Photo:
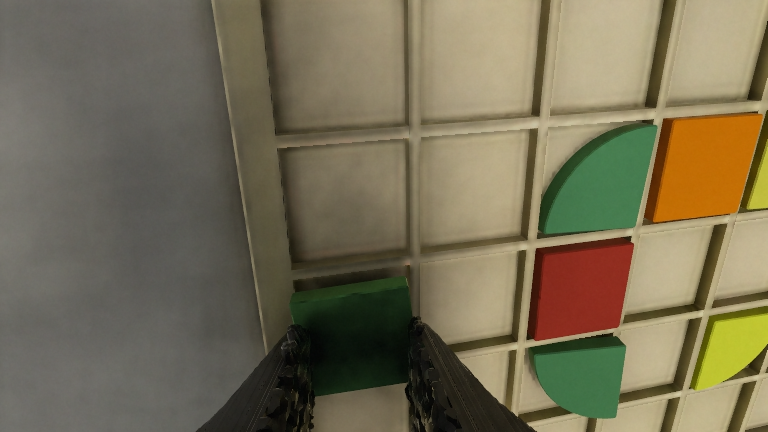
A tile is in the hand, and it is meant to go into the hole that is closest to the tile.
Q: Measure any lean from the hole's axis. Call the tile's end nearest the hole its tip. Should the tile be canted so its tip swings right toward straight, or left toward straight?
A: Left
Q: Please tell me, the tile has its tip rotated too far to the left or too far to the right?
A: Too far to the right.
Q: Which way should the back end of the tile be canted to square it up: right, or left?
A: It should be canted right.
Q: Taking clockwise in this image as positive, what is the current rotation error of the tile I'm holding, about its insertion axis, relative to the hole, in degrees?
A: -6.1°
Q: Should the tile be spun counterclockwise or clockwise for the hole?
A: Clockwise
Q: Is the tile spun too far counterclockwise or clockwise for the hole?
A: Counterclockwise
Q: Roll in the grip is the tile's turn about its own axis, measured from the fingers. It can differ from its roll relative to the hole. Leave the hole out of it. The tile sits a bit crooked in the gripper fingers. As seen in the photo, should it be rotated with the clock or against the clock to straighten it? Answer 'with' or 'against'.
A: with
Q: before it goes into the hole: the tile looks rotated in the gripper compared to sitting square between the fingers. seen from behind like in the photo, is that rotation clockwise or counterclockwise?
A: counterclockwise
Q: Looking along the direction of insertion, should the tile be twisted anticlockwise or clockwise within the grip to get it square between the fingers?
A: clockwise
